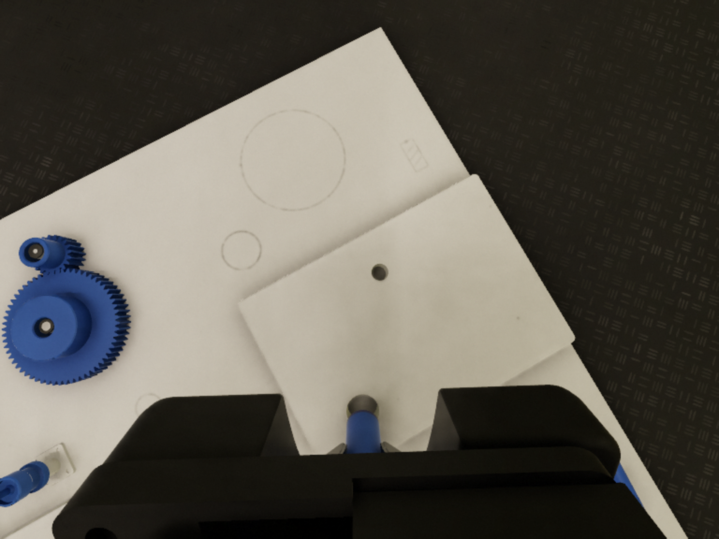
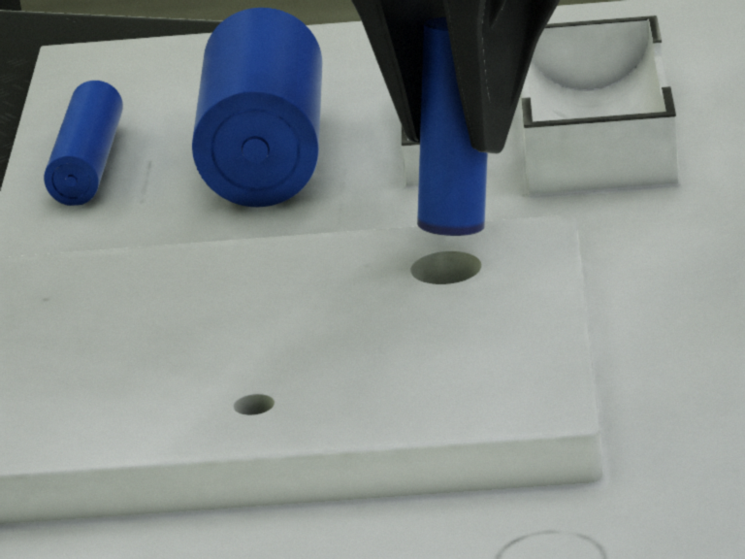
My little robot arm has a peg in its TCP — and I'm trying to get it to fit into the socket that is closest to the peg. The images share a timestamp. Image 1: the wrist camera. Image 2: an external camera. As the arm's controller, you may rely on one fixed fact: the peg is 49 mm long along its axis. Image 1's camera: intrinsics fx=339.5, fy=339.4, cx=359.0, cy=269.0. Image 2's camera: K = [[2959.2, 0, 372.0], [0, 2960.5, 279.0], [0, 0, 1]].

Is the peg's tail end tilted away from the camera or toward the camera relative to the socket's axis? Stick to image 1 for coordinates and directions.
away

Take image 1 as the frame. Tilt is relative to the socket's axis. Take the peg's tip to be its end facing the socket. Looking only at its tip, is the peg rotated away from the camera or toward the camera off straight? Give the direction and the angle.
Toward the camera, 13°

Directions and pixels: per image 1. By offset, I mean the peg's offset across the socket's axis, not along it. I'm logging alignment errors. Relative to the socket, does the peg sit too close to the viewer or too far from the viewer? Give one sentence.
It sits too far from the viewer.

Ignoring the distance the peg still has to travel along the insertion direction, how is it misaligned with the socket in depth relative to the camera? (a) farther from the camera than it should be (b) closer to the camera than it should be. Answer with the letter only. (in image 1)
a

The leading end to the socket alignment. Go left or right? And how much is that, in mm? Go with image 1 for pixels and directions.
right, 0.4 mm
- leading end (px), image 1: [362, 424]
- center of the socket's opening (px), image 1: [362, 411]
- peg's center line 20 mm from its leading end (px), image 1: [363, 451]
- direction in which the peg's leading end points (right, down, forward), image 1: [0.00, -0.14, 0.99]
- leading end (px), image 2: [450, 227]
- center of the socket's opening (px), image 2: [446, 267]
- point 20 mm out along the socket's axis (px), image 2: [439, 192]
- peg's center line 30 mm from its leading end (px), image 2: [456, 104]
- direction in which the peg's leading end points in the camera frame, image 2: [-0.03, 0.96, 0.28]
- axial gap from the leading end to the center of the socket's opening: 9.0 mm
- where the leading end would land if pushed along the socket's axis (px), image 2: [453, 260]
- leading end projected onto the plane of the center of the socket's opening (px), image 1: [362, 418]
